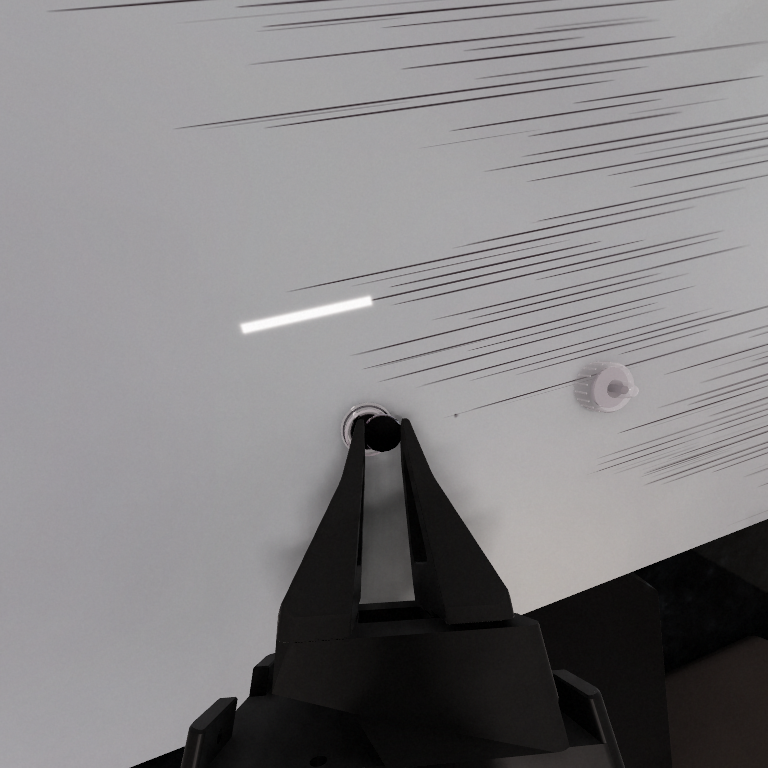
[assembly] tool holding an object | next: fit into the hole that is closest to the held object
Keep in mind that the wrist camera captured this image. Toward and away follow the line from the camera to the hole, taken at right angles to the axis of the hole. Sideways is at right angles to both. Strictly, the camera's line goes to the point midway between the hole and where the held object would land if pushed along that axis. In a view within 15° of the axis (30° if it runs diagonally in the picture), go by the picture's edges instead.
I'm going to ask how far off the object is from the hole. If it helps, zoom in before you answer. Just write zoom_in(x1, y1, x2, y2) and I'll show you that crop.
zoom_in(310, 380, 440, 510)
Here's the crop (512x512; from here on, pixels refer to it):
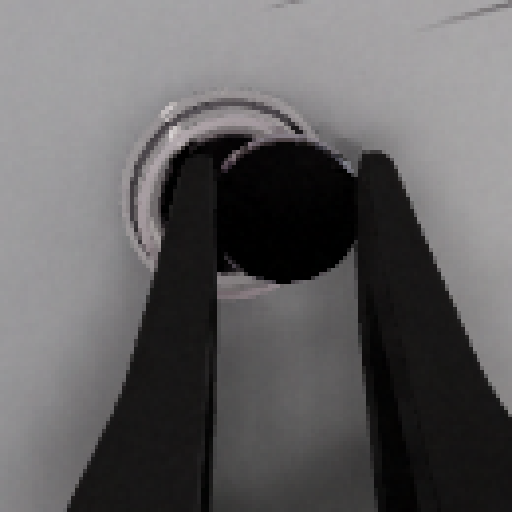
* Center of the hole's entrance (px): (233,209)
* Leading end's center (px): (284,204)
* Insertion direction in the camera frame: [-0.16, -0.13, 0.98]
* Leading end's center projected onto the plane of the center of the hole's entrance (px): (281,198)
